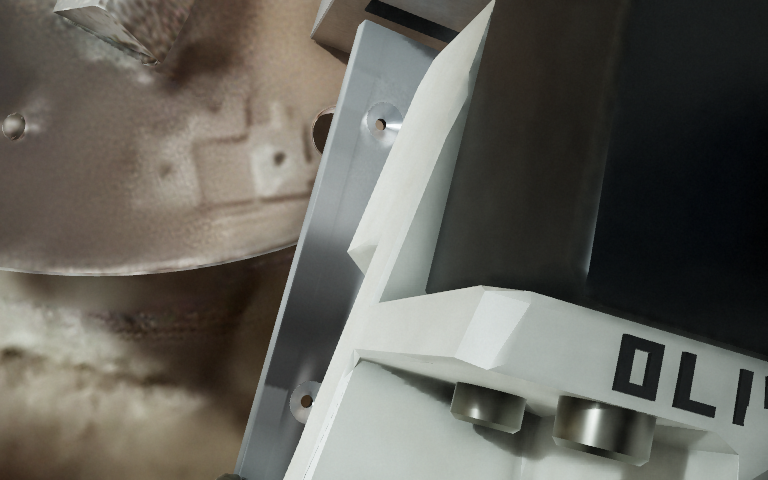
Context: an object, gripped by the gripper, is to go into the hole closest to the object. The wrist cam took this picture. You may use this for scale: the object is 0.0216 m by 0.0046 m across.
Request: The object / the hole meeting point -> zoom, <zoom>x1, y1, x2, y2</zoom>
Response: <zoom>150, 0, 590, 440</zoom>
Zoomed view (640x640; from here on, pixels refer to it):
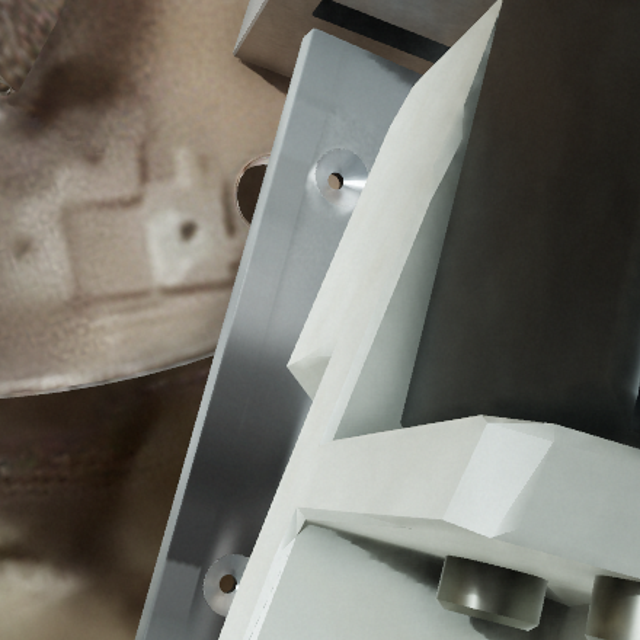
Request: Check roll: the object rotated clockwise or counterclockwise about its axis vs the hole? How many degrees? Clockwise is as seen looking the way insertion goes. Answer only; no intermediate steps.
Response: Clockwise, 7°
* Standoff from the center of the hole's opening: 4.5 mm
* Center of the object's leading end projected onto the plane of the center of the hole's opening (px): (377, 31)
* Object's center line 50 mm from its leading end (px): (288, 358)
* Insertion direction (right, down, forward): [0.29, -0.95, 0.06]
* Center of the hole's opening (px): (396, 37)
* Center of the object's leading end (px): (369, 57)
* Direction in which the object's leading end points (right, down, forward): [0.25, -0.95, 0.18]
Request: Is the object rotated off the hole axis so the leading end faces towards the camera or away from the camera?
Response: Away
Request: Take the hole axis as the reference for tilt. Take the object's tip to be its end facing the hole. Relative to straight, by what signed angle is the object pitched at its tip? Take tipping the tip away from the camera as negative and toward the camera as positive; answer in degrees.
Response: -7°
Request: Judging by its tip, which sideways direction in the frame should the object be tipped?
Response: Right
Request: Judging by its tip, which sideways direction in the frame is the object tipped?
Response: Left
